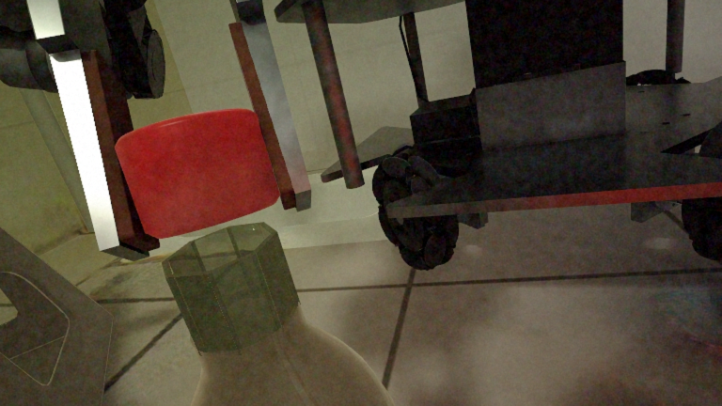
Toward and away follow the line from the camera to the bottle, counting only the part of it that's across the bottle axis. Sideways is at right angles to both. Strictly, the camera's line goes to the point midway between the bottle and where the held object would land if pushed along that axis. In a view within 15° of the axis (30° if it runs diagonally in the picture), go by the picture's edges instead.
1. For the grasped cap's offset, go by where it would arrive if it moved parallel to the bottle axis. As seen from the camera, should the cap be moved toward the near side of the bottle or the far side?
near
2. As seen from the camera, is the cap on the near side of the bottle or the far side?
far
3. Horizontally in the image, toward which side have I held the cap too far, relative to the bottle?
The right.
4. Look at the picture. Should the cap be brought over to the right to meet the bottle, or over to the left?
left
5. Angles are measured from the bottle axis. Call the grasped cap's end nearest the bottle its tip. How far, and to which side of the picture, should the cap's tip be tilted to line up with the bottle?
2.2° to the right
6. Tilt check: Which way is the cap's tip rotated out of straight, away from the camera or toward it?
The tip is rotated 11.4° toward the camera.
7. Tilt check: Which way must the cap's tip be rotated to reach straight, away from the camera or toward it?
The tip must be rotated 11.4° away from the camera.
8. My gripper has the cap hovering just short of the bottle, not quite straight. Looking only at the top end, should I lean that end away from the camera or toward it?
Toward the camera.
